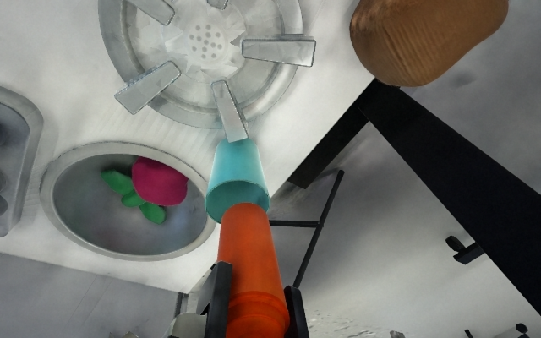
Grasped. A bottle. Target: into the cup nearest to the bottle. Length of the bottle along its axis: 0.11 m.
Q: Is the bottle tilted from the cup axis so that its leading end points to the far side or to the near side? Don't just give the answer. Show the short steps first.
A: If it were straight, the bottle would be seen about 48° from end-on
It's seen about 31° from end-on
Its back end leans 48 - 31 = 17° to the near side, so its leading end points to the far side
Answer: far side
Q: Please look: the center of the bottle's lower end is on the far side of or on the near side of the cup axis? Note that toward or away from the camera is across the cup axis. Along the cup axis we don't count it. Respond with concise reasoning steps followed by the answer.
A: Leading end at (245, 222), cup at (237, 205)
Gap along the axis ≈ 9.5 mm
Pushed straight in, it lands at (244, 213)
Its miss has a component of 8.3 px to the far side
Scale that way ≈ 0.98 px/mm
Offset = 8.3 / 0.98 = 8.5 mm
Answer: far side
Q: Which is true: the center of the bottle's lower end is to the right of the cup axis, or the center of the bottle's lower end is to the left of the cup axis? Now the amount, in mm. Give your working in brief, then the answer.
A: Leading end at (245, 222), cup at (237, 205)
Gap along the axis ≈ 9.5 mm
Pushed straight in, it lands at (244, 213)
Its miss has a component of 6.5 px right
Scale that way ≈ 1.38 px/mm
Offset = 6.5 / 1.38 = 4.7 mm
Answer: right, 4.7 mm
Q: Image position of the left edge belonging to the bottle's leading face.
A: (221, 223)
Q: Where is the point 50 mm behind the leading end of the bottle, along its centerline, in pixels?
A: (247, 271)
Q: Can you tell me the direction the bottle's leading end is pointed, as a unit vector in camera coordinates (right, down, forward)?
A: [-0.11, -0.35, 0.93]
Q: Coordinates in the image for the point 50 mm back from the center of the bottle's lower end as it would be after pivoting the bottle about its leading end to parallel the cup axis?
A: (247, 288)
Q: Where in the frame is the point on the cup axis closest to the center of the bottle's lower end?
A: (238, 214)
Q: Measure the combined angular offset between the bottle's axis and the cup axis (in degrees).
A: 16°
